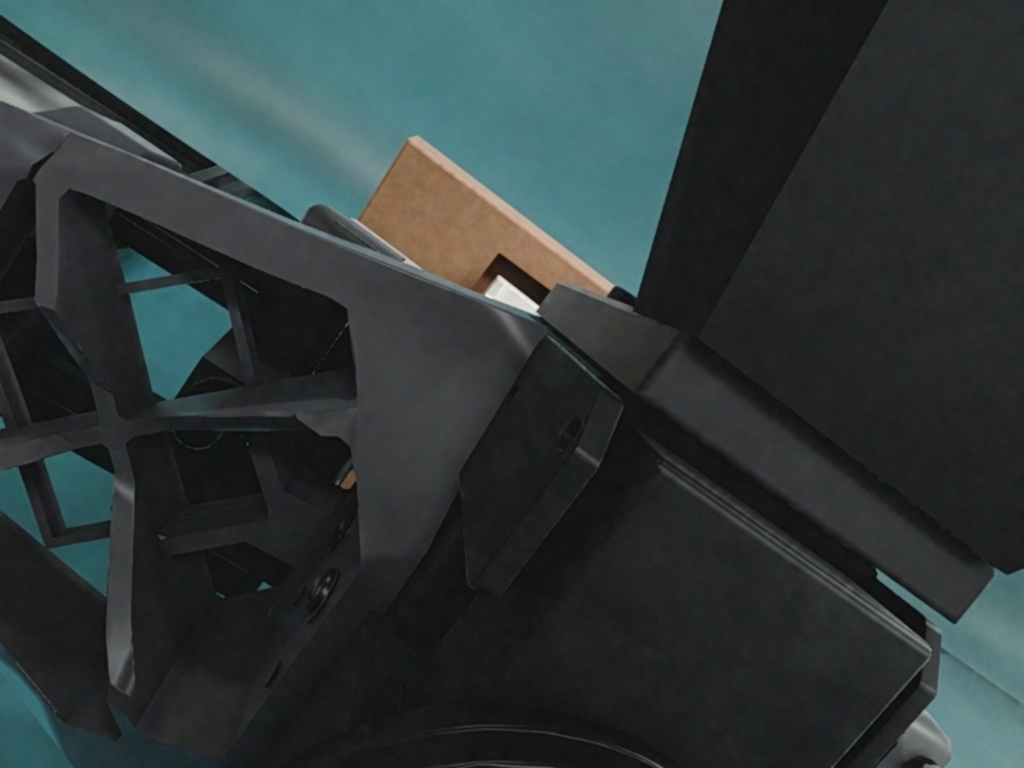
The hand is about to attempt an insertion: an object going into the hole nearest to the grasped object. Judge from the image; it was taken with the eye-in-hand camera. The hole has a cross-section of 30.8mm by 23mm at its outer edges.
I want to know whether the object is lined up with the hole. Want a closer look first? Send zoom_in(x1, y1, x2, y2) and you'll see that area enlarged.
zoom_in(380, 150, 620, 390)
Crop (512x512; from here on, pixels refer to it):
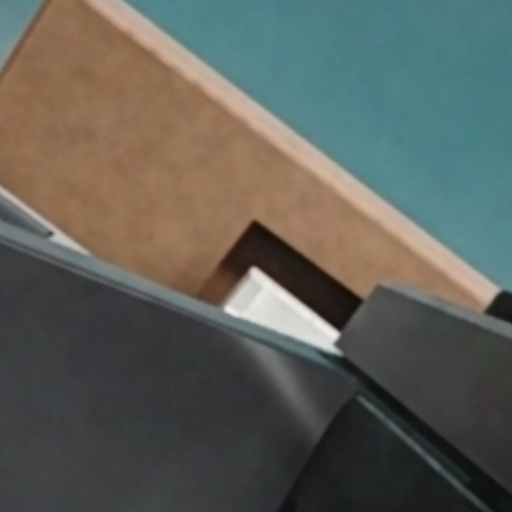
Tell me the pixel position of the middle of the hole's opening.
[251, 352]
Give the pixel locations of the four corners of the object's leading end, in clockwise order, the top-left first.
[249, 263], [365, 353], [241, 500], [127, 418]
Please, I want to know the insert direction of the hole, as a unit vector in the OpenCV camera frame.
[0.04, -0.42, 0.91]
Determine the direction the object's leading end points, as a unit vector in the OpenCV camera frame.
[0.03, -0.40, 0.92]
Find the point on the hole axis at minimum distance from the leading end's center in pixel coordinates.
[248, 366]
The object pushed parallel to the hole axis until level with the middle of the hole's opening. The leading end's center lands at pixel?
[247, 372]
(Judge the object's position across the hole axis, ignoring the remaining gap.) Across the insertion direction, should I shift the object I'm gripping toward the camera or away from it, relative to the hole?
I should shift it toward the camera.
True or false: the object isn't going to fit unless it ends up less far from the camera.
True
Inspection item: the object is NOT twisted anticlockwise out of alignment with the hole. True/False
True
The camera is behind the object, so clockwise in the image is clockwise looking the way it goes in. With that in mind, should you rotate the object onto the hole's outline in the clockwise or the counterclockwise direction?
Rotate it in the counterclockwise direction.
